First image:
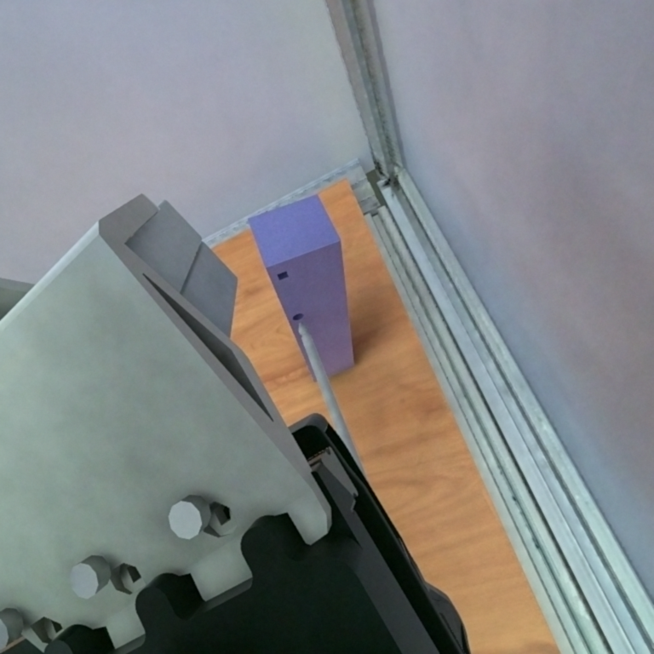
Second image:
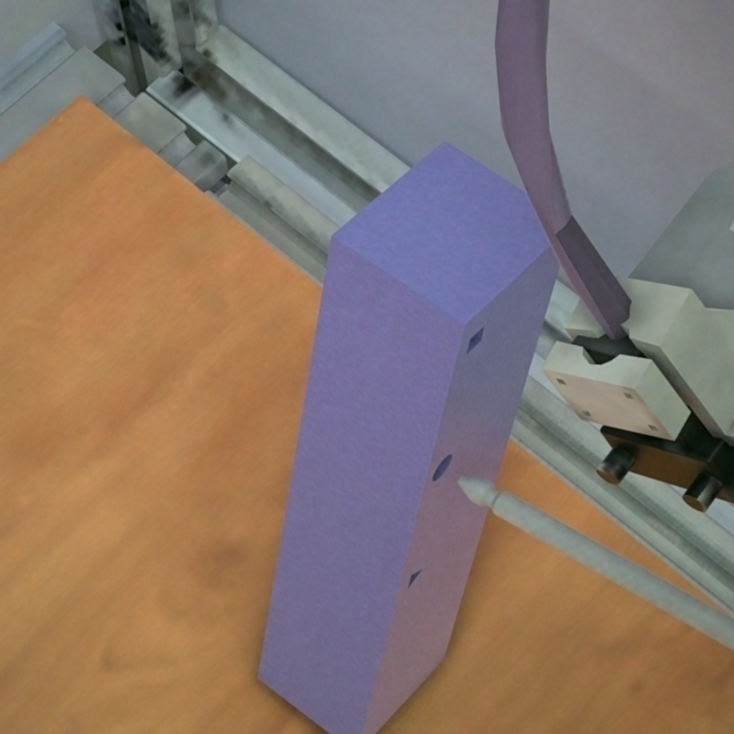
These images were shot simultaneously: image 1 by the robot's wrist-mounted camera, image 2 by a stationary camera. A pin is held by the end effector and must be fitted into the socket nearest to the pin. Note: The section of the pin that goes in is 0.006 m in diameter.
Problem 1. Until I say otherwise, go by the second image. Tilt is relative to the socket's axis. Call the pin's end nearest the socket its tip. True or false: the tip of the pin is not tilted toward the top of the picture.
True

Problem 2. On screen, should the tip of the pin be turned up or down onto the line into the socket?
up

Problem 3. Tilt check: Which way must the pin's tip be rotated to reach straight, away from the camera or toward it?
The tip must be rotated 7.6° toward the camera.

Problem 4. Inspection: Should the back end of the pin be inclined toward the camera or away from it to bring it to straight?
The back end should be inclined 7.6° away from the camera.
